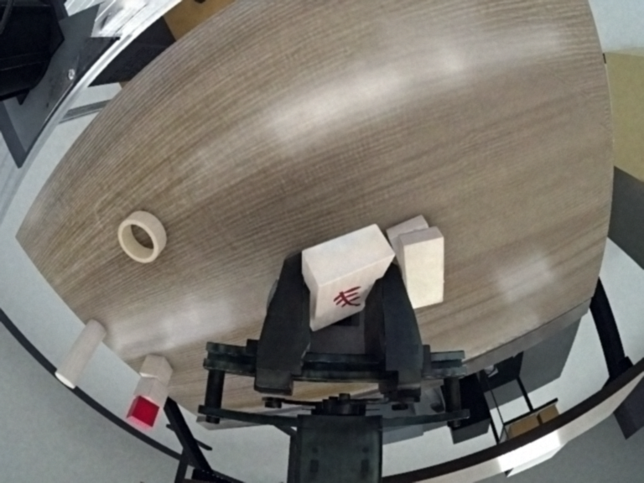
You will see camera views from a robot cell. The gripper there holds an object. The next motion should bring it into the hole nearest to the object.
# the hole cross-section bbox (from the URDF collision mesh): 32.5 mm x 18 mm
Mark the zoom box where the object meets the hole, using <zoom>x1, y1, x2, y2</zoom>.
<zoom>260, 230, 390, 360</zoom>
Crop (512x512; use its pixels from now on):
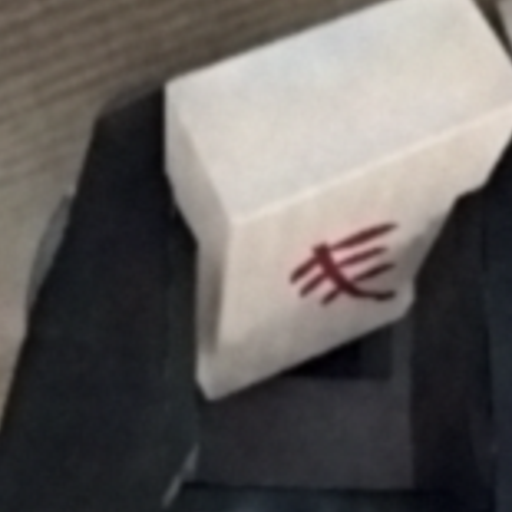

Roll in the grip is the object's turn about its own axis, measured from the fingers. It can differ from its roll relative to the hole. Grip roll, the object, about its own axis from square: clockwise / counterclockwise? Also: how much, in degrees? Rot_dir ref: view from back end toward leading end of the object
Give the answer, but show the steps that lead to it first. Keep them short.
Across its leading end, its midline runs from (185, 355) to (382, 270)
Square in the fingers, that would run from (176, 306) to (394, 317)
So it's rolled about 27° counterclockwise
Final answer: 27° counterclockwise

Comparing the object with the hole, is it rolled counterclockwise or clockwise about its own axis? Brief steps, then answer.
Across its leading end, its midline runs from (185, 355) to (382, 270)
Matched to the hole, that would run from (176, 305) to (394, 318)
So it's rolled about 28° counterclockwise
Final answer: counterclockwise
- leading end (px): (286, 312)
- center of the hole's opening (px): (271, 310)
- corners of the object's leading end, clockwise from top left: (163, 307), (358, 226), (406, 315), (208, 403)
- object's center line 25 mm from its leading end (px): (307, 244)
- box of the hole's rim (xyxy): [143, 239, 392, 381]
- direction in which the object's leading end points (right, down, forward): [-0.06, 0.52, 0.85]
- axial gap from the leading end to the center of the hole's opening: 1.7 mm
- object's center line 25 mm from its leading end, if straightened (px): (308, 241)
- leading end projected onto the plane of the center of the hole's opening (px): (284, 316)
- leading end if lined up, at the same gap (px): (272, 306)
